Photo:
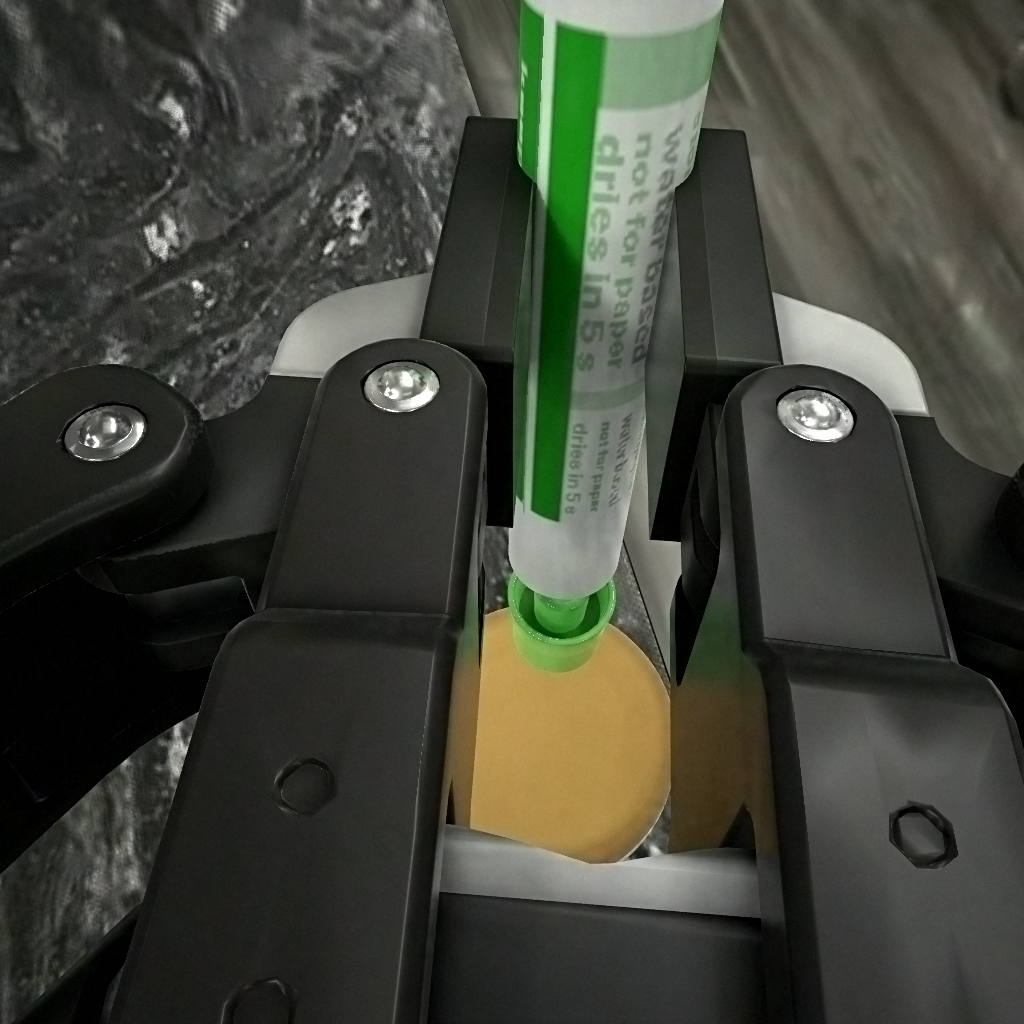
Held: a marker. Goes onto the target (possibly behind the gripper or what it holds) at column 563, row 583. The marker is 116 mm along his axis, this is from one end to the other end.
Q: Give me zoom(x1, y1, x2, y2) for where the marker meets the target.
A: zoom(370, 370, 640, 640)
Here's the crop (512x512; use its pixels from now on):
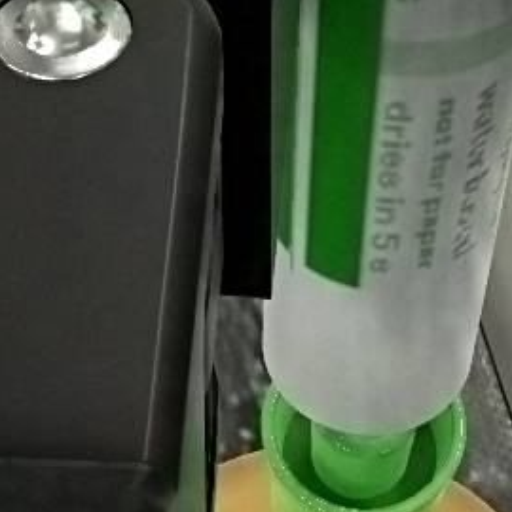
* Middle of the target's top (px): (366, 404)
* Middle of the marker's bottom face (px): (366, 351)
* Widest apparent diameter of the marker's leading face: 208 px
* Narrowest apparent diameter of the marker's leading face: 168 px
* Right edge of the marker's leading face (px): (470, 363)
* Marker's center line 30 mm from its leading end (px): (393, 92)
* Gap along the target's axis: 13 mm
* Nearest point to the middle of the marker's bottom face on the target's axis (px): (372, 350)
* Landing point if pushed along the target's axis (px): (360, 405)
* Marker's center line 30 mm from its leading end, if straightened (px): (386, 184)
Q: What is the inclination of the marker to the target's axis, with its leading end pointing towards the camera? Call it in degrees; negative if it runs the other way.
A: 14.3
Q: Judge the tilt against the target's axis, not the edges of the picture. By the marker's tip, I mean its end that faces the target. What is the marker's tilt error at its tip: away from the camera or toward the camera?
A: The tip is off by 14.3° toward the camera.
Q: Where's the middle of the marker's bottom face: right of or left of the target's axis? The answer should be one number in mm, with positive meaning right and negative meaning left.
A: 0
